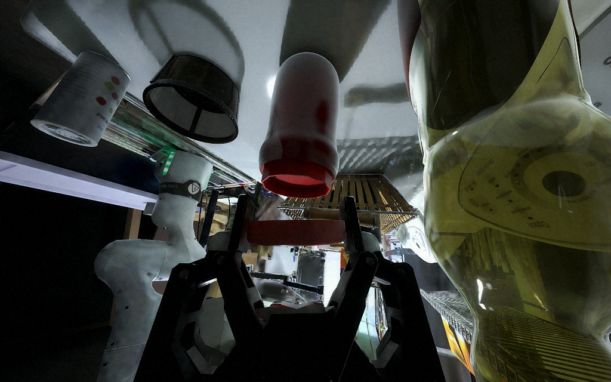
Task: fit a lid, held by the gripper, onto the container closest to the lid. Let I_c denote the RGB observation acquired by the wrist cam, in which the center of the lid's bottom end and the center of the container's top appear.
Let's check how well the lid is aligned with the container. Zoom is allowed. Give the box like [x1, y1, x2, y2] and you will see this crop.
[190, 80, 390, 280]
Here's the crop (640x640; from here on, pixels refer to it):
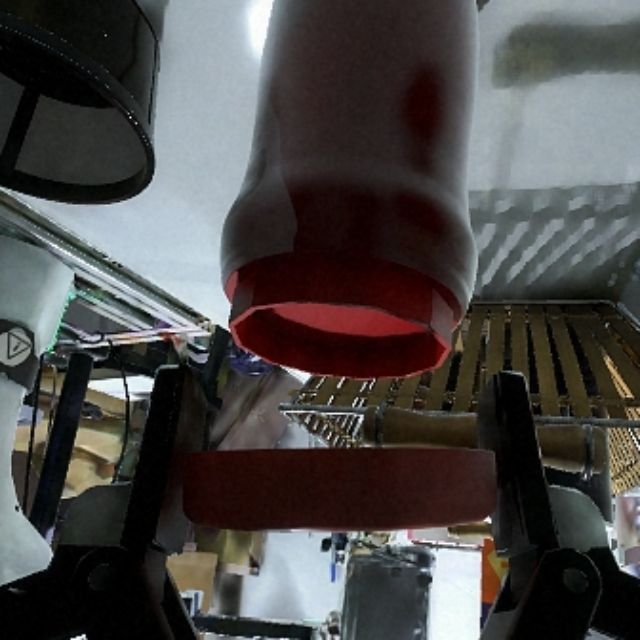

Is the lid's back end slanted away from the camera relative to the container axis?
yes

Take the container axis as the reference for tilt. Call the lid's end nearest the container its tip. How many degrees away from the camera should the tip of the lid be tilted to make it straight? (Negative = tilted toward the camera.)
8°

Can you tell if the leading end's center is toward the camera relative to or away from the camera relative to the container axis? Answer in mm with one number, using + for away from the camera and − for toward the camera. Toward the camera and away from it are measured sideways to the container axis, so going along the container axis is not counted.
-18.3
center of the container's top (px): (339,347)
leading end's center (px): (341,452)
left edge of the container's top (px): (230,335)
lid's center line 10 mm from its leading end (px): (341,500)
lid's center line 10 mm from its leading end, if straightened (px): (336,499)
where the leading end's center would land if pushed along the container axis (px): (355,322)
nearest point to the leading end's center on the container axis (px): (326,463)
